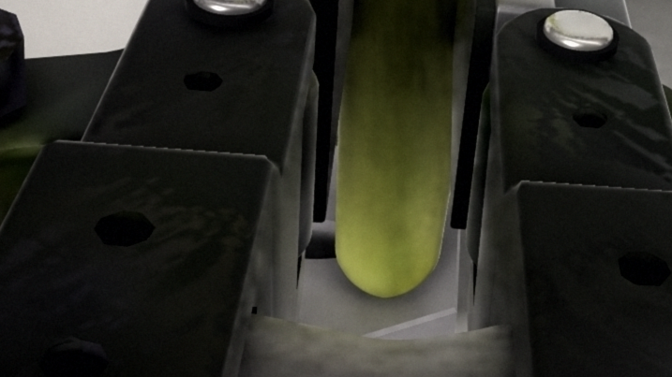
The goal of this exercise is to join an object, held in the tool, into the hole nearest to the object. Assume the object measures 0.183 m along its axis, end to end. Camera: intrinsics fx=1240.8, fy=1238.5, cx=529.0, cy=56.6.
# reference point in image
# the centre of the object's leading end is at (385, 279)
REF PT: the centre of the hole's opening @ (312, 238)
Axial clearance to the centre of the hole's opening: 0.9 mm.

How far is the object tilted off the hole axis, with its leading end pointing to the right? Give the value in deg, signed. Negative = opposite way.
0
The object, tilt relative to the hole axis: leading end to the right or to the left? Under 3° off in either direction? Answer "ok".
ok
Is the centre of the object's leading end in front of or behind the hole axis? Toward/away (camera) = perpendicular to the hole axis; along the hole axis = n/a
In front
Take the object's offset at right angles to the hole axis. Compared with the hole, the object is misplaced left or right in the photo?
Right
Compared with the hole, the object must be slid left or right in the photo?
Left
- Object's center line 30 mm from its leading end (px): (401, 79)
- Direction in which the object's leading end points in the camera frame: [-0.12, 0.85, 0.51]
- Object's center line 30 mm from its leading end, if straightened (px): (403, 77)
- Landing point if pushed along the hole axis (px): (384, 285)
